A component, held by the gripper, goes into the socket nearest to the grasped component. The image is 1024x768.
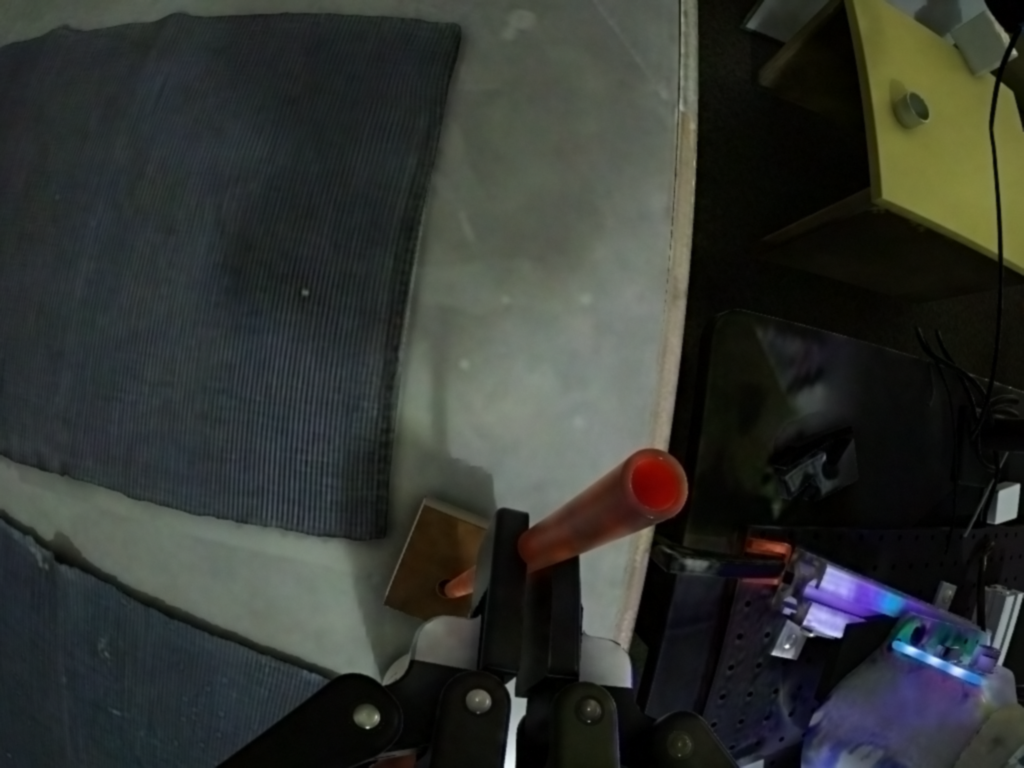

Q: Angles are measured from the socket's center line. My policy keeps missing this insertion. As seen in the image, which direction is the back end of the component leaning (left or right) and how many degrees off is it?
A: Right, 6 degrees

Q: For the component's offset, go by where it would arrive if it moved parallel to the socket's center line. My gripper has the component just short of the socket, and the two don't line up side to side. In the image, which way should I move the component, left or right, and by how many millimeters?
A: Left, 2.9 mm

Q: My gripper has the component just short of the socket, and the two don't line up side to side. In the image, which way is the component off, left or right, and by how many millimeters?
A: Right, 2.9 mm

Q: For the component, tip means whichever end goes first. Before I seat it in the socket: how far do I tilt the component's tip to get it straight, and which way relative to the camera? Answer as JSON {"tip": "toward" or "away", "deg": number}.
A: {"tip": "toward", "deg": 23}

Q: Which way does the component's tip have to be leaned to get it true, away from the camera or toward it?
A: Toward

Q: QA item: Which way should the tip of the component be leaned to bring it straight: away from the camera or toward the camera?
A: The tip should be leaned 23° toward the camera.
